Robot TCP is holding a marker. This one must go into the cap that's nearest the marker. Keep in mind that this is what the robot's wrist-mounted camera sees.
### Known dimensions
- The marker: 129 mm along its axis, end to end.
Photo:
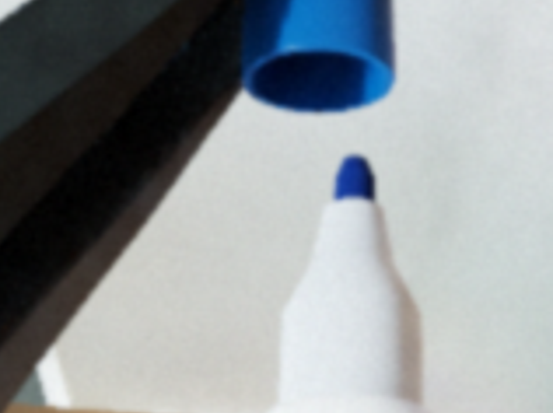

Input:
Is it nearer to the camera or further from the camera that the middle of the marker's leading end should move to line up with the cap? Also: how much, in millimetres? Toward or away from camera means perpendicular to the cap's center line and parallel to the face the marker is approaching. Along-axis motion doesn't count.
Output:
nearer, 0.3 mm
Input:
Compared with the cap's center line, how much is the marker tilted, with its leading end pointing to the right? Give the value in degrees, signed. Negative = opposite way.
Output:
+1
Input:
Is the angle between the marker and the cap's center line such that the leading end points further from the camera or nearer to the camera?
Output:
further
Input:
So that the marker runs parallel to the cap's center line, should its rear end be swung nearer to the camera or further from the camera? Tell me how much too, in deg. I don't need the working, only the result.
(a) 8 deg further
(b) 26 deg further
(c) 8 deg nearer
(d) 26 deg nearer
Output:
a
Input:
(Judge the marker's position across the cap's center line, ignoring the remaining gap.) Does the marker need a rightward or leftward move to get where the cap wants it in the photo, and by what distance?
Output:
Leftward, 3.6 mm
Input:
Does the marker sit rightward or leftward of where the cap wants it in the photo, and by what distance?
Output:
Rightward, 3.6 mm
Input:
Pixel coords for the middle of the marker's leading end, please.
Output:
[355, 155]
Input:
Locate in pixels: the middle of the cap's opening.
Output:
[318, 81]
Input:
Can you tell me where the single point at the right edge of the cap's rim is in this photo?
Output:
[386, 81]
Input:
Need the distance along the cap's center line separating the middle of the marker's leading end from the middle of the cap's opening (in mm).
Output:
8.1 mm
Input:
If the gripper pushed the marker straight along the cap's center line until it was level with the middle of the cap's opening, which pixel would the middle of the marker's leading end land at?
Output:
[354, 82]
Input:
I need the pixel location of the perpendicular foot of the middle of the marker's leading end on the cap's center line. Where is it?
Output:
[318, 154]
